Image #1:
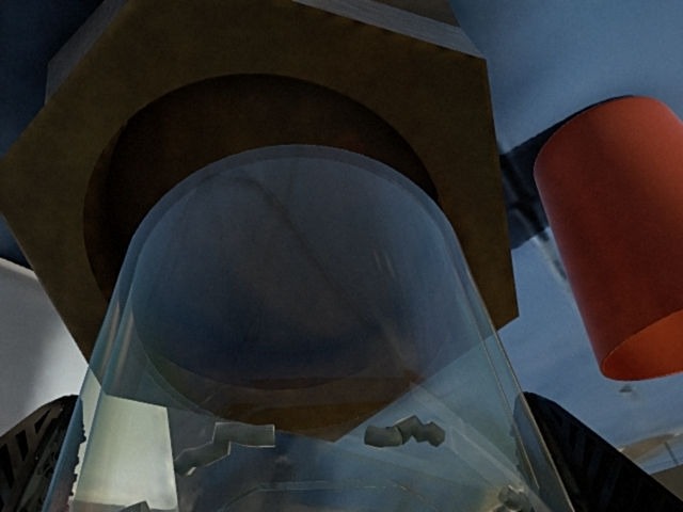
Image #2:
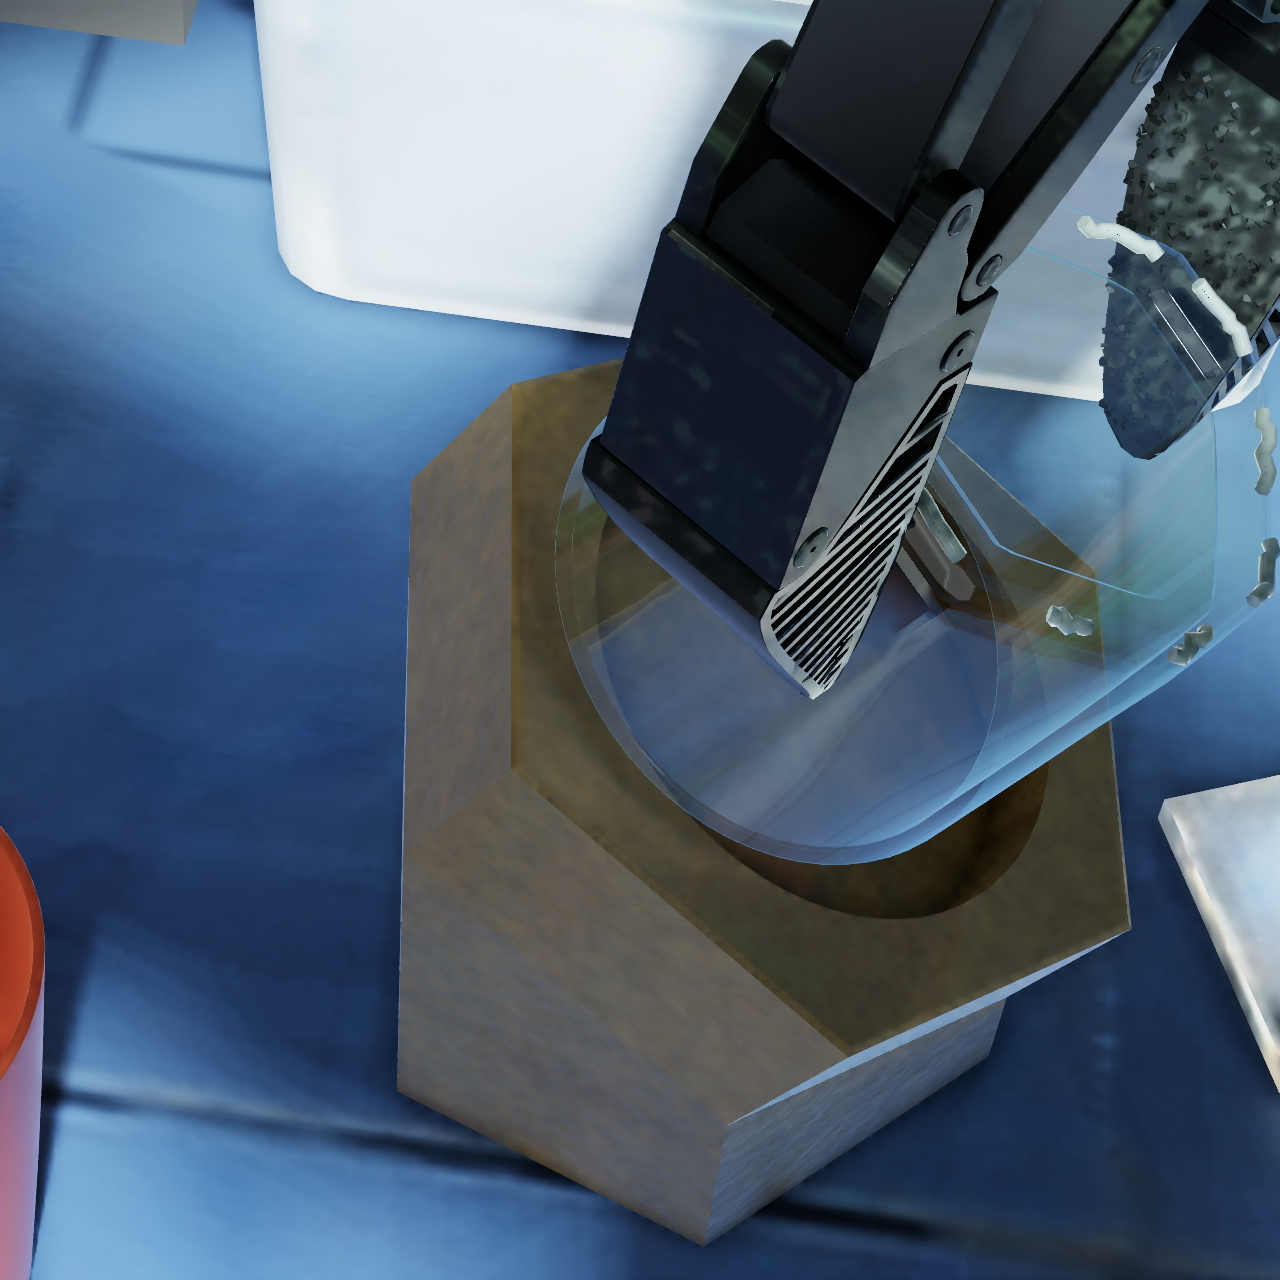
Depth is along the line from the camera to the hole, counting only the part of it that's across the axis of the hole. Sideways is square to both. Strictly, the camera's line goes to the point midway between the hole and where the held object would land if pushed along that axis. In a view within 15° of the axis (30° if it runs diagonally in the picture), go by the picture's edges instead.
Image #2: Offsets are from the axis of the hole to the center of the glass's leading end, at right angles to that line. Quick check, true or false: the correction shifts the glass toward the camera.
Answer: False

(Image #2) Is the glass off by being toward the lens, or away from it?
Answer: Toward the lens, 7.5 mm.

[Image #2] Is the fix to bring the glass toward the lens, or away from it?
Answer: Away from the lens, 7.5 mm.

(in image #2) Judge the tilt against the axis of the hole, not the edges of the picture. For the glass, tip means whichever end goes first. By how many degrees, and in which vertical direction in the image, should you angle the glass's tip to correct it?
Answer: 2.0° down

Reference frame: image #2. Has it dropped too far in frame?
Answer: No

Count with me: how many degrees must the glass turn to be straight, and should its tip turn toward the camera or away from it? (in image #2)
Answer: 5.9 degrees, toward the camera.

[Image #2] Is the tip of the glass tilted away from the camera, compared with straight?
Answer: Yes
